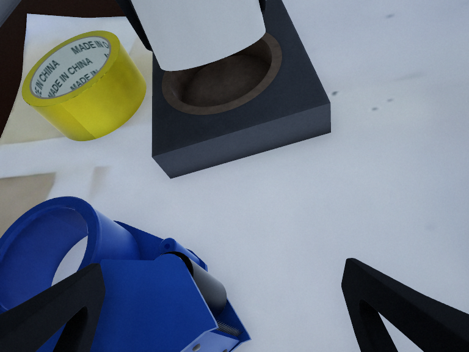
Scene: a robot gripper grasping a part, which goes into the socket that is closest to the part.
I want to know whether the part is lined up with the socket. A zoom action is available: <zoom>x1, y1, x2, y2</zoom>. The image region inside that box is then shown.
<zoom>120, 0, 300, 180</zoom>
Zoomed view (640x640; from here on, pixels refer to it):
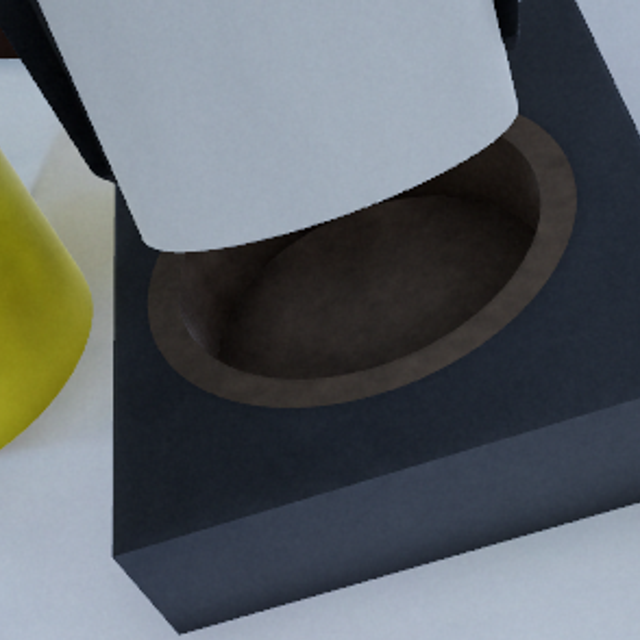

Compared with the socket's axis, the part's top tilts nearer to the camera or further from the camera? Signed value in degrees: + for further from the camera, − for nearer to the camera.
+21

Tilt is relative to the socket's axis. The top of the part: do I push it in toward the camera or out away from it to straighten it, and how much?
In toward the camera, 21 degrees
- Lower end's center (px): (327, 169)
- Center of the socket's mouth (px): (352, 238)
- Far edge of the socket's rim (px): (315, 139)
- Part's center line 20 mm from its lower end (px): (293, 66)
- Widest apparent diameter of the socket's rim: 381 px
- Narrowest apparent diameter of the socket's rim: 233 px
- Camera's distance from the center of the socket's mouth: 25.3 cm
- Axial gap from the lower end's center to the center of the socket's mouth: 17 mm
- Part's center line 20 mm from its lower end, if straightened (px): (293, 79)
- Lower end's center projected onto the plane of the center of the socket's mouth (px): (352, 236)
